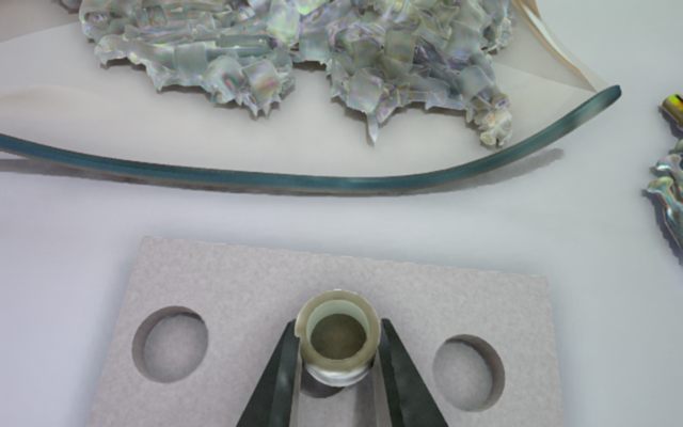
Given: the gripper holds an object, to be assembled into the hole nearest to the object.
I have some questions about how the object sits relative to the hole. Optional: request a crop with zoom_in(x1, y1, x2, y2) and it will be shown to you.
zoom_in(250, 237, 440, 427)
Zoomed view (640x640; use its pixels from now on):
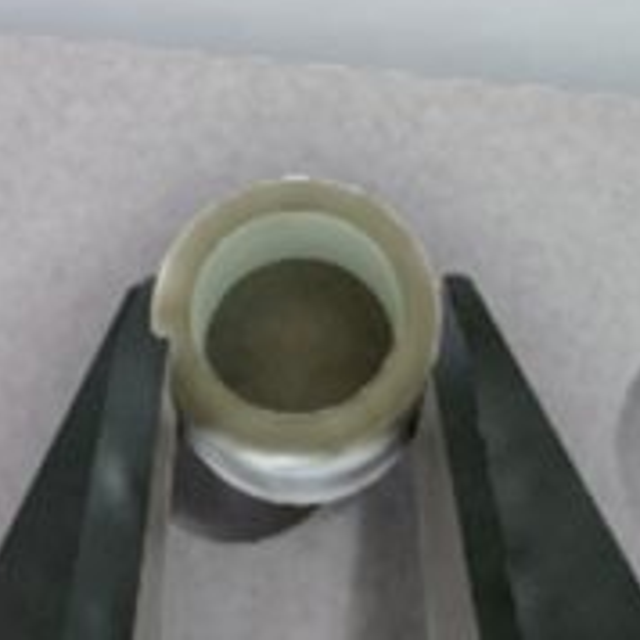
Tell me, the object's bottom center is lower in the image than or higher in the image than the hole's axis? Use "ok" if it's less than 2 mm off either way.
ok
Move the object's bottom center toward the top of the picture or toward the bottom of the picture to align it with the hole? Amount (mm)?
Down, 0.9 mm
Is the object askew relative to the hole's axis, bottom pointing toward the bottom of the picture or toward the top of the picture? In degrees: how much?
Down, 11 deg
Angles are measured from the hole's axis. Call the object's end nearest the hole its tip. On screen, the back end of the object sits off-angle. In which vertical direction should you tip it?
Down
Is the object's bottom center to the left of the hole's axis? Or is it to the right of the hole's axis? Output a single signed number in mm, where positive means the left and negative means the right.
-3.5
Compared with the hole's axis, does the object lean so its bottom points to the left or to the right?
Right
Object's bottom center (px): (301, 379)
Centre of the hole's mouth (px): (239, 406)
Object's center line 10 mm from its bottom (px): (297, 319)
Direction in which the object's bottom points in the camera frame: [0.02, 0.57, 0.82]
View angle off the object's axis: 17 deg
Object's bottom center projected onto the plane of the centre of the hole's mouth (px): (295, 391)
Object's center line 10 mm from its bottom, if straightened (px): (312, 358)
